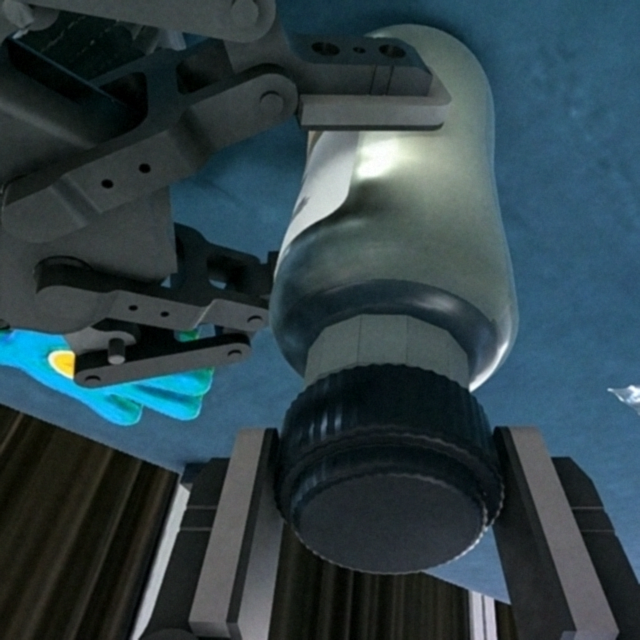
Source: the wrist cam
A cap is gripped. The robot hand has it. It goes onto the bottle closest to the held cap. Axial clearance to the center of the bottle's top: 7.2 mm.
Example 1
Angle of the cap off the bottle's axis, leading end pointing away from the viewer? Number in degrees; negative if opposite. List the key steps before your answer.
If it were straight, the cap would be seen about 62° from end-on
It's seen about 50° from end-on
Its tail end leans 62 - 50 = 12° toward the viewer, so its leading end points away from the viewer
Answer: 12

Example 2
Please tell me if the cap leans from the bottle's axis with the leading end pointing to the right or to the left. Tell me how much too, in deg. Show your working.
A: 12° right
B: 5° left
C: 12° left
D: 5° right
Leading end at (383, 437)
20 mm back along its center line: (389, 528)
If it were straight, that would be at (378, 538)
The difference has a component of 9.8 px to the right
At about 5.76 px/mm, that's 9.8 / 5.76 = 1.7 mm
Its tail end leans asin(1.7 / 20) = 5° that way, so its leading end points to the left
Answer: B

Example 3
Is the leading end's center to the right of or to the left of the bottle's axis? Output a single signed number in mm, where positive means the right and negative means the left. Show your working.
Leading end at (383, 437), bottle at (385, 410)
Gap along the axis ≈ 7.2 mm
Pushed straight on, it lands at (384, 406)
Its miss has a component of 0.3 px to the left
Scale that way ≈ 4.75 px/mm
Offset = 0.3 / 4.75 = 0.1 mm
Answer: -0.1

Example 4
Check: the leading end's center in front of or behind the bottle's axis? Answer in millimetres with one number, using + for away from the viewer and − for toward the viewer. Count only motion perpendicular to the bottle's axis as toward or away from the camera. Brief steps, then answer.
Leading end at (383, 437), bottle at (385, 410)
Gap along the axis ≈ 7.2 mm
Pushed straight on, it lands at (384, 406)
Its miss has a component of 3.9 px toward the viewer
Scale that way ≈ 2.45 px/mm
Offset = 3.9 / 2.45 = 1.6 mm
Answer: -1.6

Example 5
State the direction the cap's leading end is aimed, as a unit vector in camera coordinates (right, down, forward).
[0.05, -0.61, 0.79]

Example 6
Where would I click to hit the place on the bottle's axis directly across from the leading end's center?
(383, 441)
